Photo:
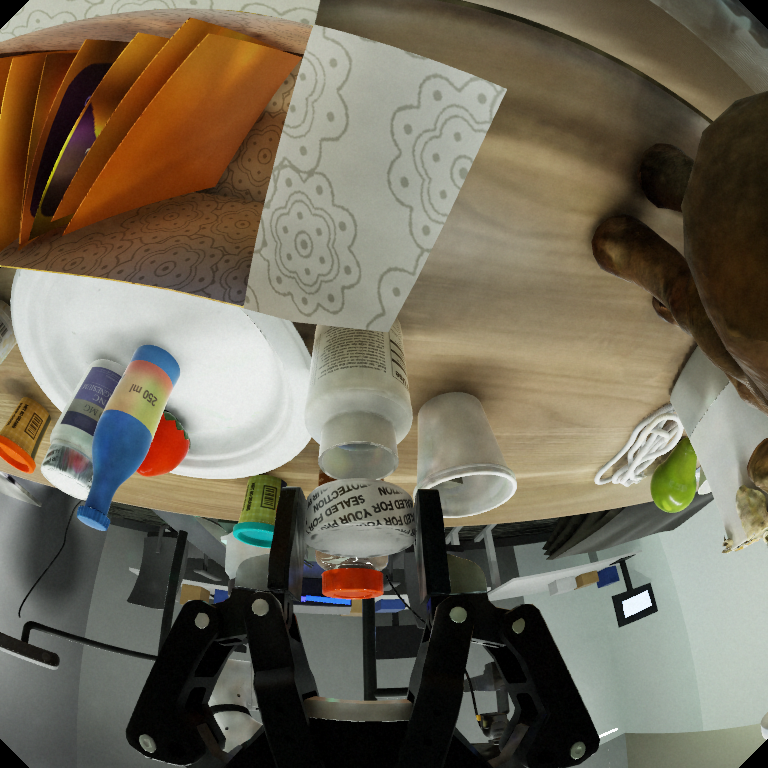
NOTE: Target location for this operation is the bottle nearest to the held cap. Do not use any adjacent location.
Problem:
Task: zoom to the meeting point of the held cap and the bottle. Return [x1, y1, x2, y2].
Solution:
[280, 430, 430, 580]
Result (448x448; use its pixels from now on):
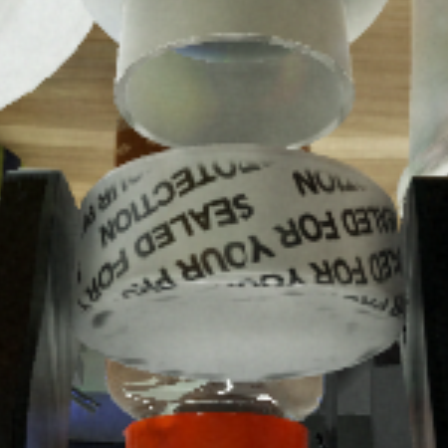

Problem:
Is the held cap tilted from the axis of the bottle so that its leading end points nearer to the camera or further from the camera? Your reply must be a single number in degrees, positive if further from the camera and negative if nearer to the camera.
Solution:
1

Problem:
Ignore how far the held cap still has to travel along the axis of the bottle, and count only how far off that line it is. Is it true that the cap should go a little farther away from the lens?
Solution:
No

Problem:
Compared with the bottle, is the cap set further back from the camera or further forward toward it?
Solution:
Further back
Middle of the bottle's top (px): x=234, y=102
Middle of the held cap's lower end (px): x=238, y=212
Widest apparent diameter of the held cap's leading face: 313 px
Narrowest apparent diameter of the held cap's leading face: 133 px
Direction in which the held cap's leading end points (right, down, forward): [-0.04, -0.72, 0.70]
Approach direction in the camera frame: [-0.05, -0.72, 0.69]
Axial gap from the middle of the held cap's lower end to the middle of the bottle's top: 14.8 mm
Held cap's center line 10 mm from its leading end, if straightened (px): x=239, y=287
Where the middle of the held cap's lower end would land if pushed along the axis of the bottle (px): x=237, y=110
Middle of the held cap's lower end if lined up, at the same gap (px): x=235, y=205
